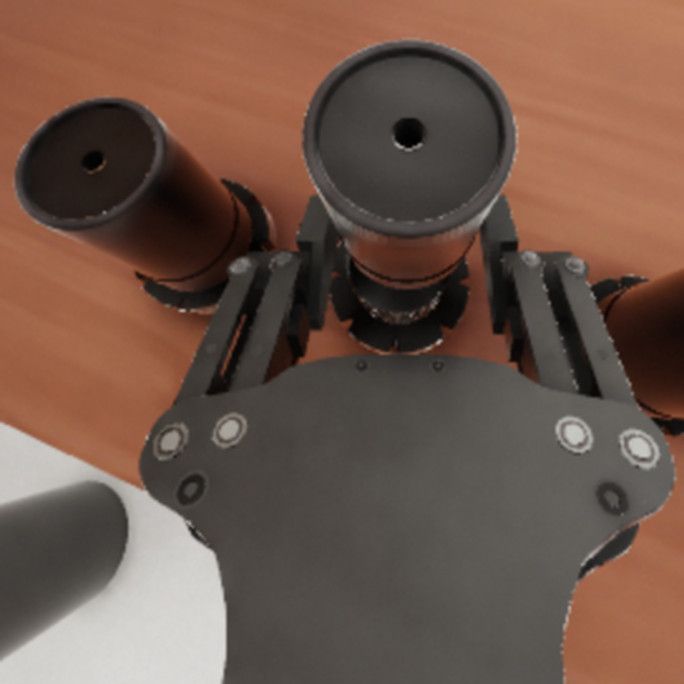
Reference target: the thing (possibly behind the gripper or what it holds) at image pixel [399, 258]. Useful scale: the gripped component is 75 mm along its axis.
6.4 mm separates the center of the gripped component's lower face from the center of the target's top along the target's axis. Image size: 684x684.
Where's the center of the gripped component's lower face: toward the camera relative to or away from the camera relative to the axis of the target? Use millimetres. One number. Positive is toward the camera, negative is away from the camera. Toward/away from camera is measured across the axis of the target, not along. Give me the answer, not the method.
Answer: -11
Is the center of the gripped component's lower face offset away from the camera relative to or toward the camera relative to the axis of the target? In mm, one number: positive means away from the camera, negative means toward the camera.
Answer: 11
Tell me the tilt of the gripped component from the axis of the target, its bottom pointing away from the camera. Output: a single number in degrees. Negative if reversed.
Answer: 5
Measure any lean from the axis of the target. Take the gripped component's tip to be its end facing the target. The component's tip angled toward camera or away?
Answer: away
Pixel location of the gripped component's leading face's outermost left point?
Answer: [342, 223]
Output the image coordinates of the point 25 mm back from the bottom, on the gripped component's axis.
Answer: [407, 202]
